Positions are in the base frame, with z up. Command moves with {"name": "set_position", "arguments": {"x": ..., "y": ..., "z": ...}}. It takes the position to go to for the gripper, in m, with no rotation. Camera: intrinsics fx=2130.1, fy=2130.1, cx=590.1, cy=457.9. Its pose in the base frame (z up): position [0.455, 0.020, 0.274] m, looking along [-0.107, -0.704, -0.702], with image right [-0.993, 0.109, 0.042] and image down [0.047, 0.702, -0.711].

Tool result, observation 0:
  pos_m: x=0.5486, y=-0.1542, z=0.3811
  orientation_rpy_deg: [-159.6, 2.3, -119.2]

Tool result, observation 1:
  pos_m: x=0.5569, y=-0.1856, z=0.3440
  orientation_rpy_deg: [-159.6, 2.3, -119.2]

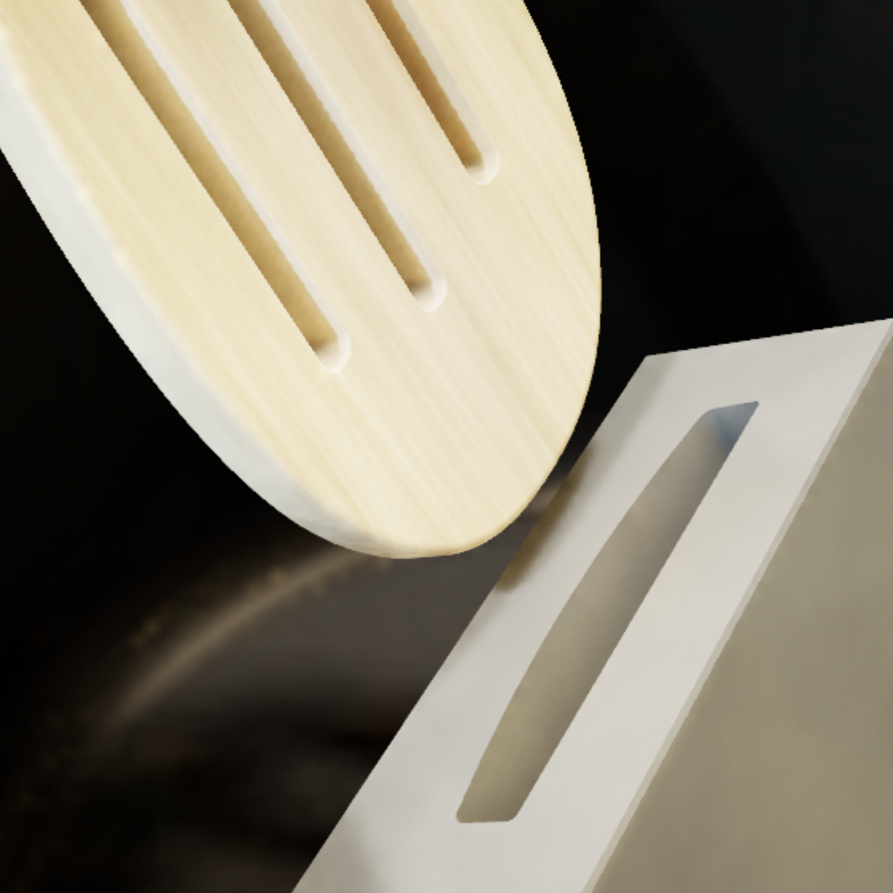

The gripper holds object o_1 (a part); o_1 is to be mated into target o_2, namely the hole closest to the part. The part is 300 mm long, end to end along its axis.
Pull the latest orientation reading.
[-159.6, 2.3, -119.2]
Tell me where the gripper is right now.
x=0.5569, y=-0.1856, z=0.3440
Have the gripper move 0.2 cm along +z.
{"name": "set_position", "arguments": {"x": 0.5569, "y": -0.1856, "z": 0.3460}}
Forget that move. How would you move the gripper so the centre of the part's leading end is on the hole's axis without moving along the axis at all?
{"name": "set_position", "arguments": {"x": 0.5539, "y": -0.1732, "z": 0.3494}}
